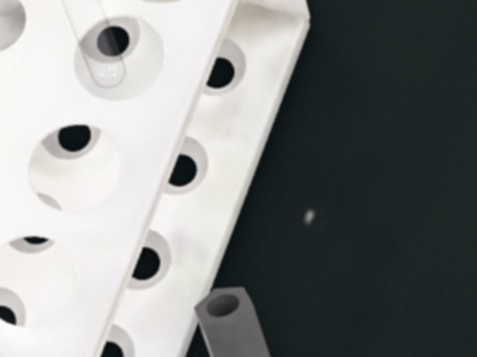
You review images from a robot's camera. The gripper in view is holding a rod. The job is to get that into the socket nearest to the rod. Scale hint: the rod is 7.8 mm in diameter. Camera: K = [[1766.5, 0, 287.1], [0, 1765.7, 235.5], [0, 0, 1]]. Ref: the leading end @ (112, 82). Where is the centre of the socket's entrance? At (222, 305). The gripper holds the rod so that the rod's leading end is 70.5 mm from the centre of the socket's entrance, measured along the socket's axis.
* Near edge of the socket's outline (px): (226, 315)
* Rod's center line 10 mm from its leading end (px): (98, 47)
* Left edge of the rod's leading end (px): (97, 87)
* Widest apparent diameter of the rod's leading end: 31 px
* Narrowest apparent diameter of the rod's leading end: 18 px
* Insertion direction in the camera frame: [0.23, 0.77, 0.59]
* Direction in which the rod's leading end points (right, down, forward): [0.23, 0.70, 0.67]
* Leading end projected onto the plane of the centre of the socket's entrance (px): (195, 317)
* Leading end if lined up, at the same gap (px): (143, 70)
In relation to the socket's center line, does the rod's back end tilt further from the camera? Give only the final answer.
No
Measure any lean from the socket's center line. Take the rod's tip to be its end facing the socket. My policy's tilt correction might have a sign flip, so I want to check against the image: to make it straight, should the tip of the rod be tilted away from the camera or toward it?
The tip should be tilted toward the camera.
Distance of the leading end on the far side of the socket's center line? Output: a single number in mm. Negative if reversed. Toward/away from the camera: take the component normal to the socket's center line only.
-0.7
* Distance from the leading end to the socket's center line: 7.4 mm
